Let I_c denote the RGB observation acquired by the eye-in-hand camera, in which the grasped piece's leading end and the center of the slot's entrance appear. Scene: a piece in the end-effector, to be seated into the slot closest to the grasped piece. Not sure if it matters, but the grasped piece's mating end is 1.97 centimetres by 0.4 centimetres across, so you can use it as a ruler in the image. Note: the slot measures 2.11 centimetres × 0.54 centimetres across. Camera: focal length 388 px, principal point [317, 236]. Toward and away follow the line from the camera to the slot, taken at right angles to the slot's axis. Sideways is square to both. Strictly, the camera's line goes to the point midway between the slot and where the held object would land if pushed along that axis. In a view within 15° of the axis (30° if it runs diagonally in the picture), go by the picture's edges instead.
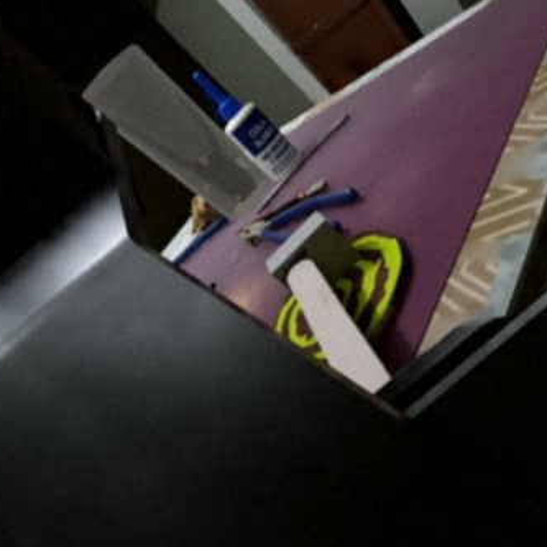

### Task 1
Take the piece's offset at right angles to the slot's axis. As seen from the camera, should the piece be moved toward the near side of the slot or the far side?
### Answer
near
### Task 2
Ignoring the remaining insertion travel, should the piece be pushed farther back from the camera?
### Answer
No.
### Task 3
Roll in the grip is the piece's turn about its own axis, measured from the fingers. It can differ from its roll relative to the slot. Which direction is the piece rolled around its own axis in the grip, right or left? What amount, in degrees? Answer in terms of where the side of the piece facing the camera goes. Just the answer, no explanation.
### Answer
Right, 0.5°
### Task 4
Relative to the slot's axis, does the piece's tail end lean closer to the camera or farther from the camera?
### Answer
Farther
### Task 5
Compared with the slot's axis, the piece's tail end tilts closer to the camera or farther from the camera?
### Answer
Farther
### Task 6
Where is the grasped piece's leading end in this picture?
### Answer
[297, 266]
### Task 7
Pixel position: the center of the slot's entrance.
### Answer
[295, 262]
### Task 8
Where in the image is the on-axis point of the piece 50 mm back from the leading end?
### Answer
[324, 311]
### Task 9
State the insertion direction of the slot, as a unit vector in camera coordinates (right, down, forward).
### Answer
[-0.26, -0.31, 0.91]
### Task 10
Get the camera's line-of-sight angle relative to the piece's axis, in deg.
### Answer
33.2°
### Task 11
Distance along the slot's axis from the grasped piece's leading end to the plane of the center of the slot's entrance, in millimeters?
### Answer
2 mm
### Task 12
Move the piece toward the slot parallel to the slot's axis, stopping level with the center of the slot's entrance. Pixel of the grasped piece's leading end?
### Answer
[296, 265]
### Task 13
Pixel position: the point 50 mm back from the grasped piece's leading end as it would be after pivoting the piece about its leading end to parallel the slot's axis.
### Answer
[318, 303]
